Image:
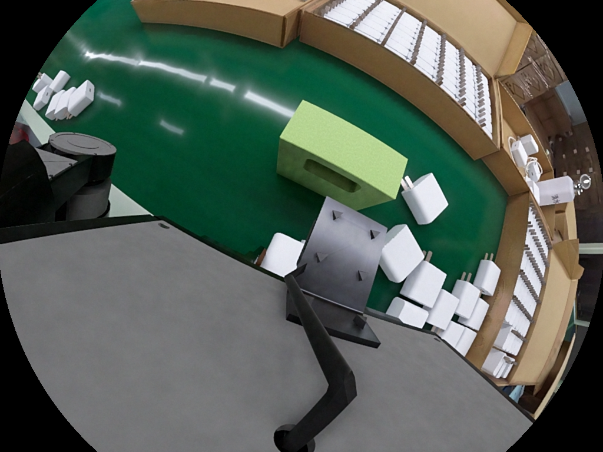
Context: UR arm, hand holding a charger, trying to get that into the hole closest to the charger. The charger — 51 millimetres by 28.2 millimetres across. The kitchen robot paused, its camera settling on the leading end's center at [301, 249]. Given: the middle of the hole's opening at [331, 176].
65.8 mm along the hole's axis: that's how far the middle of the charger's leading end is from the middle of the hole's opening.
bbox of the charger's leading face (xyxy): [273, 232, 332, 263]
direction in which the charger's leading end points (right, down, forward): [0.36, -0.83, 0.43]
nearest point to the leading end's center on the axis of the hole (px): [298, 247]
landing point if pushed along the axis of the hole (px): [333, 180]
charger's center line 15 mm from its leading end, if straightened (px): [294, 265]
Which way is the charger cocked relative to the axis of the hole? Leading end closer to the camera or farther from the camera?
farther
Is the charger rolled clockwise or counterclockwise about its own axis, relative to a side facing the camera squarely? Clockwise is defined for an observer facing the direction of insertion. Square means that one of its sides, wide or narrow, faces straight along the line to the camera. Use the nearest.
clockwise
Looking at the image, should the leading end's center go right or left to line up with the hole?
left
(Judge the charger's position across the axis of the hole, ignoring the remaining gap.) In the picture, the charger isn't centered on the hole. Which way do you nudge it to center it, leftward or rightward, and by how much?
Leftward, 3 mm
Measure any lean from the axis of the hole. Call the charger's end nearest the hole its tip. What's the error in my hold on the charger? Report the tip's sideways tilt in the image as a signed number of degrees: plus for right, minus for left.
-2.3°
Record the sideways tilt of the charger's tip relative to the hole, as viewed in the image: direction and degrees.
Left, 2.3°
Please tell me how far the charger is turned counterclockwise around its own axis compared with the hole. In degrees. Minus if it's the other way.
1.4
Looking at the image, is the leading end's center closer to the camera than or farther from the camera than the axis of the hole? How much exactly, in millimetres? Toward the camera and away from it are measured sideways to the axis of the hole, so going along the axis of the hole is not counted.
Can't tell exactly from this view: somewhere between 5 mm farther and 15 mm farther. A closer look or another angle would help.
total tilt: 19.7°
